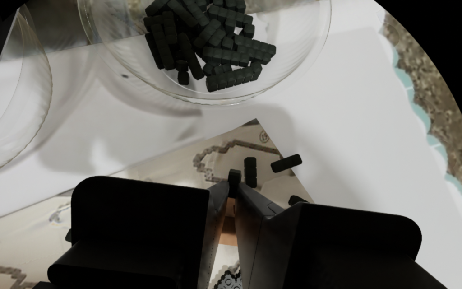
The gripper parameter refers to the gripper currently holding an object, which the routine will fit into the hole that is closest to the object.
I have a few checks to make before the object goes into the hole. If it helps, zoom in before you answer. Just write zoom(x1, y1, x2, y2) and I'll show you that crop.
zoom(170, 150, 270, 250)
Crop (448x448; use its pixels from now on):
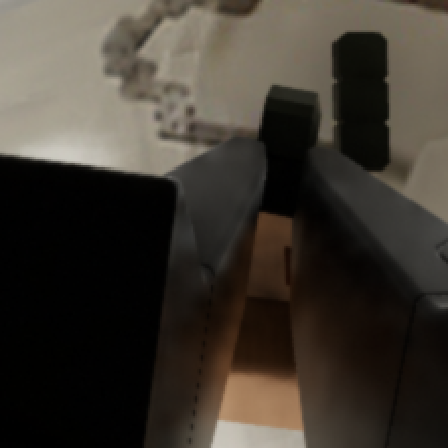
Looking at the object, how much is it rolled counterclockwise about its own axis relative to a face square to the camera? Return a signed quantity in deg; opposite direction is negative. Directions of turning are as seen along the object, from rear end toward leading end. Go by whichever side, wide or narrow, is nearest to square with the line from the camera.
-4
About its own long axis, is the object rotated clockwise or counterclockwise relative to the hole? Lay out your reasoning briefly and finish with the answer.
Across its leading end, its midline runs from (252, 200) to (304, 210)
Matched to the hole, that would run from (252, 201) to (304, 208)
So it's rolled about 8° clockwise
So: clockwise
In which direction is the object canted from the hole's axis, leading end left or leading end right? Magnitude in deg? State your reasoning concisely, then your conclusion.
Leading end at (278, 205)
10 mm back along its center line: (289, 136)
If it were straight, that would be at (289, 136)
The difference has a component of 0.4 px left
At about 7.49 px/mm, that's 0.4 / 7.49 = 0.1 mm
Its rear end leans asin(0.1 / 10) = 1° that way, so its leading end points right
So: right, 1 degree
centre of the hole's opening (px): (318, 269)
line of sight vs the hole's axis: 62 degrees
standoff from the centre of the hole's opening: 7.2 mm
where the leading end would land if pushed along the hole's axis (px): (270, 254)
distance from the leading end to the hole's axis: 7.0 mm
